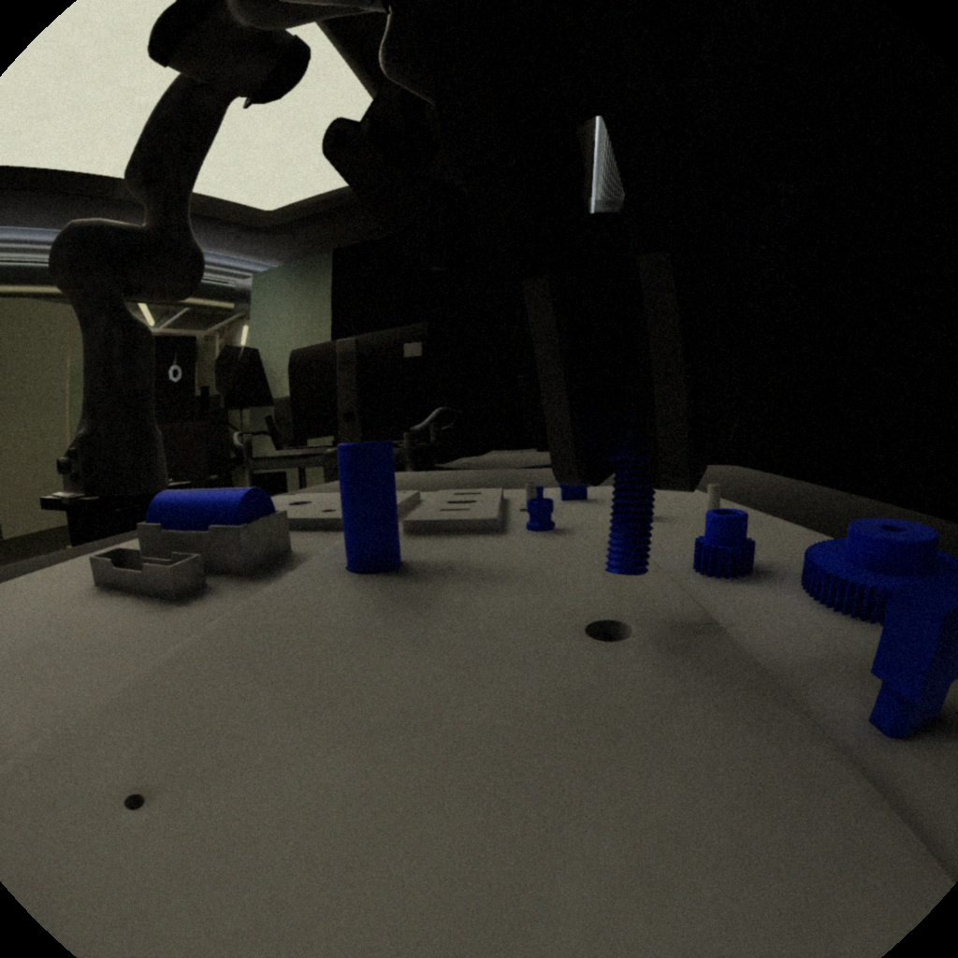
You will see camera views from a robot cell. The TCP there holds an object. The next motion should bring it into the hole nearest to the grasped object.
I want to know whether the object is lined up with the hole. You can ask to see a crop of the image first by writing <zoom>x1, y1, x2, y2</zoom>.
<zoom>480, 360, 790, 670</zoom>
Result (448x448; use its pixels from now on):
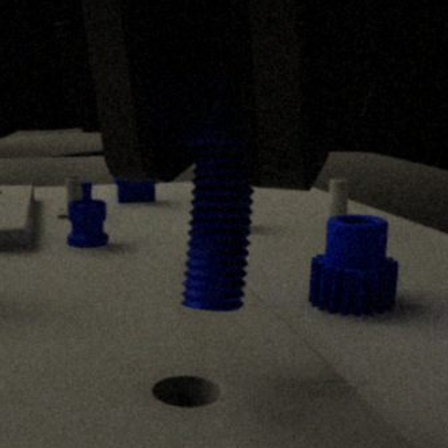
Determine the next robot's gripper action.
Tilt the object's top 4° left and 10° towards the camera, pivoting on its bottom. Shift the object 2.5 mm left and 2.5 mm towards the camera. Then push it straight in.
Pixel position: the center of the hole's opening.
(187, 390)
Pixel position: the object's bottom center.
(211, 305)
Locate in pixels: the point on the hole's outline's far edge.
(188, 375)
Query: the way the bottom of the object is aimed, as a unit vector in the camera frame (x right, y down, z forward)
[-0.08, 1.00, -0.03]
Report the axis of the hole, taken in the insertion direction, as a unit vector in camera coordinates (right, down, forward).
[0.04, 0.99, 0.11]
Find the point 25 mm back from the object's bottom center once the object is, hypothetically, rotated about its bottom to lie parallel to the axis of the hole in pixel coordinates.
(213, 106)
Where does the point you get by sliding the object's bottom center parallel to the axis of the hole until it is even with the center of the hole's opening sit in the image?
(207, 382)
